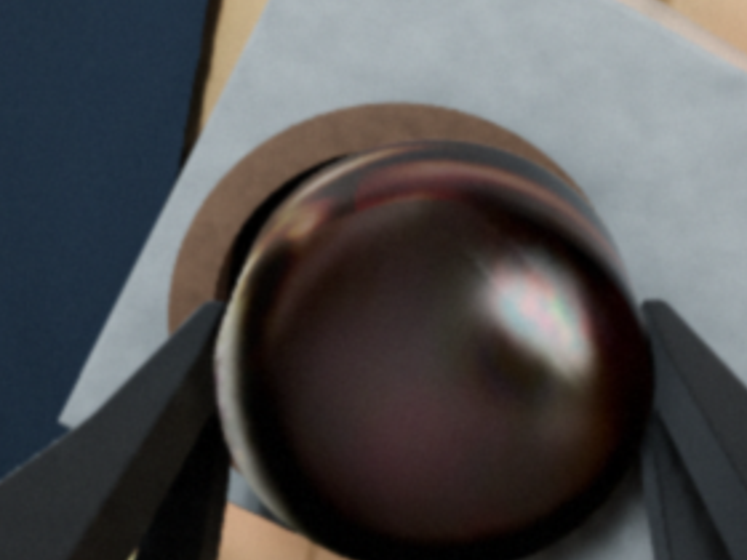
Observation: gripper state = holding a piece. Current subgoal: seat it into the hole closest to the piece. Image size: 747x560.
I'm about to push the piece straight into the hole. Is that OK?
No. Tilt the piece's back end 7.0 degrees nearer to the camera, pivoting on its leading end. Move the piece 5.2 mm to the left and 5.7 mm further from the camera. Then push it straight in.
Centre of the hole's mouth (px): (398, 329)
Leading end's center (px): (435, 322)
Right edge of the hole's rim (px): (583, 339)
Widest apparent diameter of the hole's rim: 371 px
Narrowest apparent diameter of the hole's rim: 346 px
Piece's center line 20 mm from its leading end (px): (434, 400)
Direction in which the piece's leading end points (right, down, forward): [-0.01, -0.36, 0.93]
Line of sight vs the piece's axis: 27.8 degrees
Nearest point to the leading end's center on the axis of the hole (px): (395, 358)
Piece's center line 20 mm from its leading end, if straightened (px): (435, 382)
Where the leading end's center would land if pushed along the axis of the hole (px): (436, 294)
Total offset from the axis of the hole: 7.7 mm
